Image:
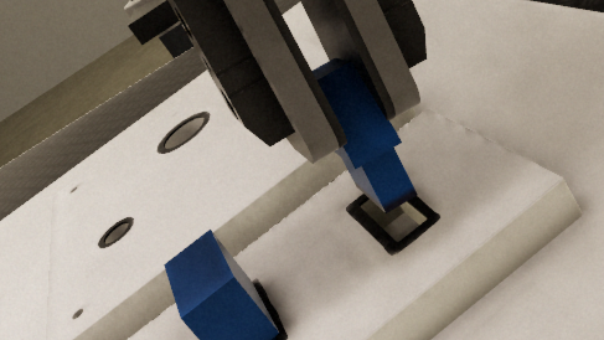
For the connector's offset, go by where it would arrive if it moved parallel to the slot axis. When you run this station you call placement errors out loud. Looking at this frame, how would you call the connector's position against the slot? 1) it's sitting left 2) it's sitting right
2

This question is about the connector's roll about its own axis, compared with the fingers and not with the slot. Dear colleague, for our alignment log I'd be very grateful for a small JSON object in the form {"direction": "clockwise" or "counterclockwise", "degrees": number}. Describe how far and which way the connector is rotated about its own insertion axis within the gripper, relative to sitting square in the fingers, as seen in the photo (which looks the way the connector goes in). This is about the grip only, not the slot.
{"direction": "clockwise", "degrees": 2}

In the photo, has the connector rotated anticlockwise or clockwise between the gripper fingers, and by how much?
It has rotated 2° clockwise between the fingers.

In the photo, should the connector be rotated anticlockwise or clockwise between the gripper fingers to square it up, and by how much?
It should be rotated 2° anticlockwise between the fingers.

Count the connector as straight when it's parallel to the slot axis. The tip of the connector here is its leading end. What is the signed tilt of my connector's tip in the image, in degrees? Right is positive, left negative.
-6°

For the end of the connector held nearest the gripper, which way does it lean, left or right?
right

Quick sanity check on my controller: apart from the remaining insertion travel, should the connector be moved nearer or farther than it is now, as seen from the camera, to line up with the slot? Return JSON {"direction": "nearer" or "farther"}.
{"direction": "farther"}

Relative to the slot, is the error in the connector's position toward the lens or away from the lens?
Toward the lens

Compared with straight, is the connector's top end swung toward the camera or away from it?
The top end is swung away from the camera.

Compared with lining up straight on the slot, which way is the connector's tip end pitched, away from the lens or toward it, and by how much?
Toward the lens, 9°

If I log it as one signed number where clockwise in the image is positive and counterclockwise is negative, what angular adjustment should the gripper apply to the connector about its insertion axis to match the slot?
-2°

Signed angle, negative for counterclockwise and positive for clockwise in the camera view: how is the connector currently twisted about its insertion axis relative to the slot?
2°

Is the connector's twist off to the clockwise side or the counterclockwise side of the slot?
clockwise
